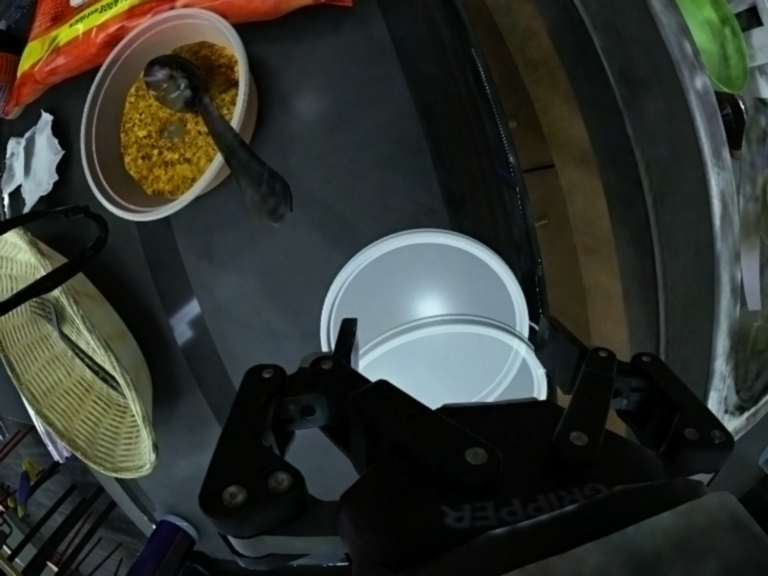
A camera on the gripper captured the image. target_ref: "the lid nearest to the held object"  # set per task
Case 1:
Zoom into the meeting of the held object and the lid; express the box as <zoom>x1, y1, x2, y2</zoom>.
<zoom>170, 116, 630, 576</zoom>
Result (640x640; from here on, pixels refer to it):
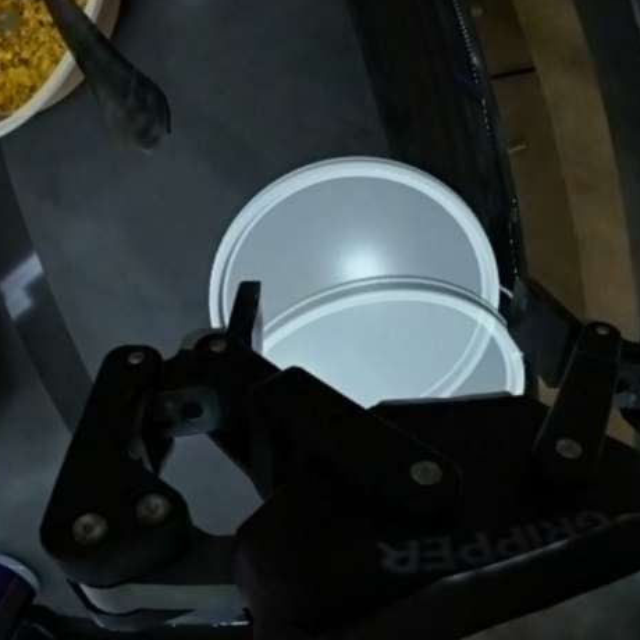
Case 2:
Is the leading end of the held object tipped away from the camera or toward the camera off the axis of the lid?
Toward
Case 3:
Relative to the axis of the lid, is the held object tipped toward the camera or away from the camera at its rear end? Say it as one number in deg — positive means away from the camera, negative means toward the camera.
9.6
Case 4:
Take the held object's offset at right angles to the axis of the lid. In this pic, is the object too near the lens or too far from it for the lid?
Too far
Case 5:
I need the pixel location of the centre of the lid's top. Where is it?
(358, 313)
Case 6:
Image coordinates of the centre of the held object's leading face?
(378, 408)
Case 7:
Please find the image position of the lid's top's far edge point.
(382, 429)
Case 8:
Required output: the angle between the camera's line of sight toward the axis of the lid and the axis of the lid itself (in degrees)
23.9°
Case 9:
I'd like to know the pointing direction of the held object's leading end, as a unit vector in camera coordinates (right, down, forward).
[-0.02, -0.40, 0.92]
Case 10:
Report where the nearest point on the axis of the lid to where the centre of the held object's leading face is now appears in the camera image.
(361, 329)
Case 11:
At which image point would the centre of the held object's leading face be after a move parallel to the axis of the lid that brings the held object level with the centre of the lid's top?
(374, 388)
